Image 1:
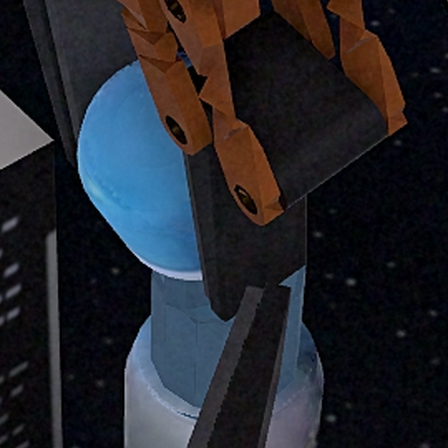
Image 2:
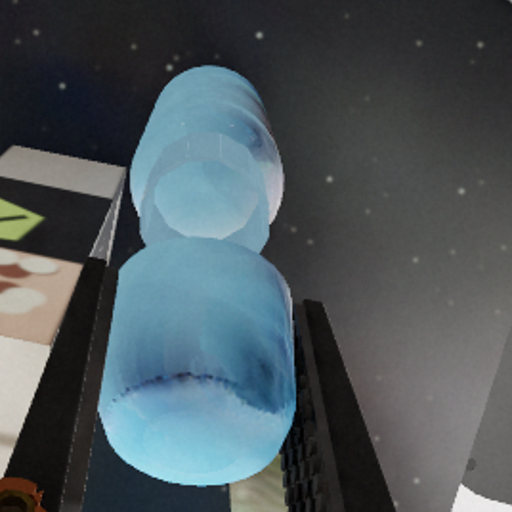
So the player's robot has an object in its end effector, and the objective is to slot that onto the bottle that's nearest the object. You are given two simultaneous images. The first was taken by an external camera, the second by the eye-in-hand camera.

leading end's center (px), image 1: (205, 191)
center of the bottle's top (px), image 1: (229, 267)
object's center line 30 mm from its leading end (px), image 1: (161, 130)
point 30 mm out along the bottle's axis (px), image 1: (233, 170)
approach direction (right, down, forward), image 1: [-0.01, 0.68, 0.73]
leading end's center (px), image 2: (200, 303)
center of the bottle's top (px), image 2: (204, 220)
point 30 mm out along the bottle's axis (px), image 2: (202, 262)
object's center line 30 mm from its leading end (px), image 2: (192, 430)
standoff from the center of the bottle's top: 30.6 mm
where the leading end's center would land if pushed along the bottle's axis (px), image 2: (203, 254)
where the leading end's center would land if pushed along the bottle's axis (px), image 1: (202, 290)

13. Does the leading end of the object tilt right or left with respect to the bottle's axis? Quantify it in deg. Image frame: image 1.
right, 17.0°

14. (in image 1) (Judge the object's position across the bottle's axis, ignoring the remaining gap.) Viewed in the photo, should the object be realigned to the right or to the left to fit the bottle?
Right

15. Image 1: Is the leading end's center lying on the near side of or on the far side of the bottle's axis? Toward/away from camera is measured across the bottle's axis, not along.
near side

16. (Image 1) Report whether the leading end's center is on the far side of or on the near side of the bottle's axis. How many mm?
near side, 6.7 mm

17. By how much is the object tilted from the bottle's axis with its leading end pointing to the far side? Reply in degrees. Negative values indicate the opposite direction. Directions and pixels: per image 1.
19.8

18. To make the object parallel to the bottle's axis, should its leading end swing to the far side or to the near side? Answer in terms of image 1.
near side

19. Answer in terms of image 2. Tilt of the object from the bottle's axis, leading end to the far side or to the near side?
near side

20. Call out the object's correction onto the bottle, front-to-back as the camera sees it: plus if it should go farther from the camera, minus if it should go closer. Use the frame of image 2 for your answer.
-8.7 mm

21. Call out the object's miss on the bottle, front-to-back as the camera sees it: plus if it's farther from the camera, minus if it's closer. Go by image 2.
+8.7 mm
